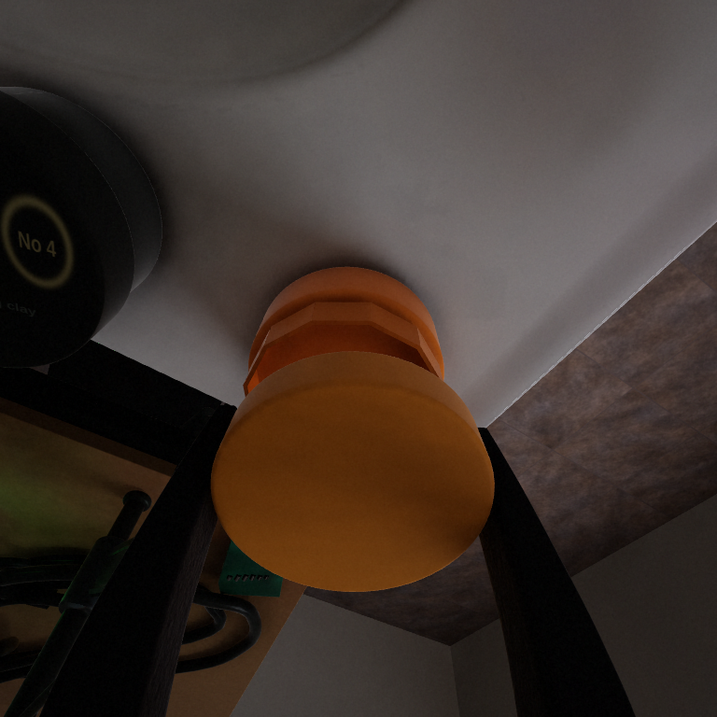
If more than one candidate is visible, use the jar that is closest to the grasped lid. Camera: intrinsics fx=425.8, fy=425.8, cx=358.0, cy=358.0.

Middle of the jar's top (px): (343, 407)
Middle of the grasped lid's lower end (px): (353, 462)
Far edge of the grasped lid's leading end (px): (346, 547)
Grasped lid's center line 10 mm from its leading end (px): (352, 486)
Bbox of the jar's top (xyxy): [244, 320, 444, 474]
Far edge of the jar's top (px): (339, 475)
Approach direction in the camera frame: [0.03, -0.55, 0.83]
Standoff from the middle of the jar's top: 21 mm
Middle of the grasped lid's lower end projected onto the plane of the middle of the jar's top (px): (355, 413)
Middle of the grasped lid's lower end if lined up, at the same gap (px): (339, 454)

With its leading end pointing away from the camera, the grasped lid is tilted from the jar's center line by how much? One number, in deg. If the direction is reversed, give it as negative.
+6

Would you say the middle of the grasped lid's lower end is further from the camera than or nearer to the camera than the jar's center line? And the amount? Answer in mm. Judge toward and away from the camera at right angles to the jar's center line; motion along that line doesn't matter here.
3 mm further

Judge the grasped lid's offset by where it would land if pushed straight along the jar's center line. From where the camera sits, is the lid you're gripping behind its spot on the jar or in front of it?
Behind
